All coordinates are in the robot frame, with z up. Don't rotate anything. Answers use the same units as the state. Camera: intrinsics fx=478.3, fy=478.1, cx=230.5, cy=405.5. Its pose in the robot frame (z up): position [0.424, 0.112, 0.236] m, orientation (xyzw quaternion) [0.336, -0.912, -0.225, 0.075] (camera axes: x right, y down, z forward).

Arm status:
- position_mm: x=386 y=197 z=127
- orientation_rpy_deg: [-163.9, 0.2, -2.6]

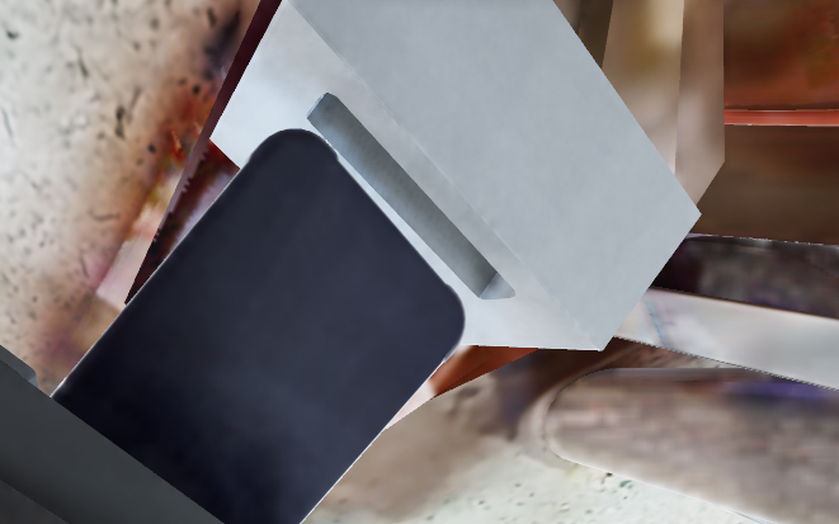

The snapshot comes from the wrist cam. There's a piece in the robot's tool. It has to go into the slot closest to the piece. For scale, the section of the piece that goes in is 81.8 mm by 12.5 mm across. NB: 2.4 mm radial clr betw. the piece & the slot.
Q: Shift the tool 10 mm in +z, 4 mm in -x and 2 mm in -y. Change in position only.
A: x=-4 y=-2 z=10
